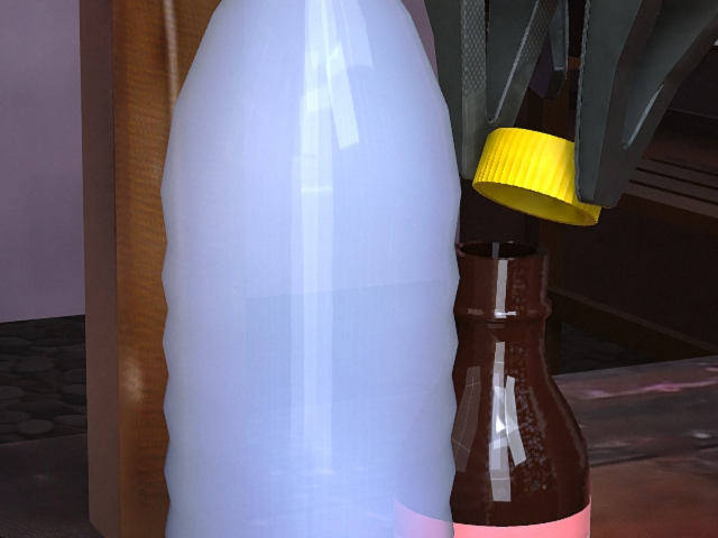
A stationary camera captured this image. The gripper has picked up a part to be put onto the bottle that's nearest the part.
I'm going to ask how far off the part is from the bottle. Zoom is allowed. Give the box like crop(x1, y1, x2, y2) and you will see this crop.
crop(360, 60, 670, 370)
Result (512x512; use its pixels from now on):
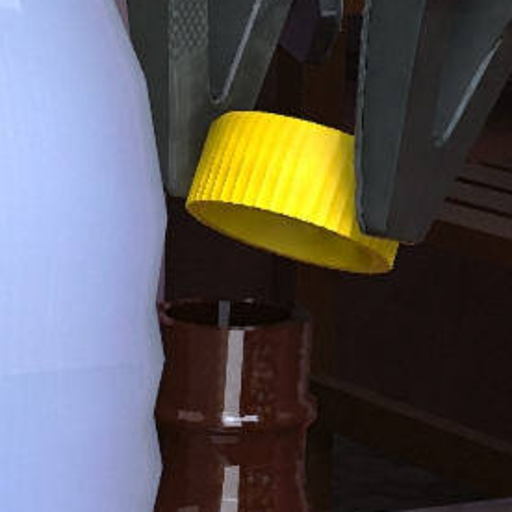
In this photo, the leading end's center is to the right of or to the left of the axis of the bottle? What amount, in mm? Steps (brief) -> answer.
Leading end at (288, 237), bottle at (228, 313)
Gap along the axis ≈ 13.5 mm
Pushed straight on, it lands at (285, 328)
Its miss has a component of 57.6 px to the right
Scale that way ≈ 6.8 px/mm
Offset = 57.6 / 6.8 = 8.5 mm
Final answer: Right, 8.5 mm
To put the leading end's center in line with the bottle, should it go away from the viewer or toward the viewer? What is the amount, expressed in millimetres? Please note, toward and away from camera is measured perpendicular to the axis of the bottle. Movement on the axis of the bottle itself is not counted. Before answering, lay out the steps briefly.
Leading end at (288, 237), bottle at (228, 313)
Gap along the axis ≈ 13.5 mm
Pushed straight on, it lands at (285, 328)
Its miss has a component of 13.1 px toward the viewer
Scale that way ≈ 1.35 px/mm
Offset = 13.1 / 1.35 = 9.7 mm
Final answer: Away, 9.7 mm
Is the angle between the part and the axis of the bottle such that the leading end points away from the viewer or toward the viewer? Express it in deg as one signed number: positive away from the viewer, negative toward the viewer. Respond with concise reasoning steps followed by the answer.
If it were straight, the part would be seen about 80° from end-on
It's seen about 101° from end-on
Its tail end leans 101 - 80 = 21° away from the viewer, so its leading end points toward the viewer
Final answer: -21
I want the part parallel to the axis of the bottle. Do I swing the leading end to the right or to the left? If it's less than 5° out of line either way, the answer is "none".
Right
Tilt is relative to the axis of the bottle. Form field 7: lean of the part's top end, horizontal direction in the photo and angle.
Right, 15°
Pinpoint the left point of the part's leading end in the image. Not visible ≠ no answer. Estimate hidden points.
(185, 206)
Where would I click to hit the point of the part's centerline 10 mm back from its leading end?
(308, 172)
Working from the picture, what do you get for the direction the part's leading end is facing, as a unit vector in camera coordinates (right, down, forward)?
[-0.30, 0.94, -0.13]
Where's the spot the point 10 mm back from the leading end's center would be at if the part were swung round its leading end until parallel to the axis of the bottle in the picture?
(290, 169)
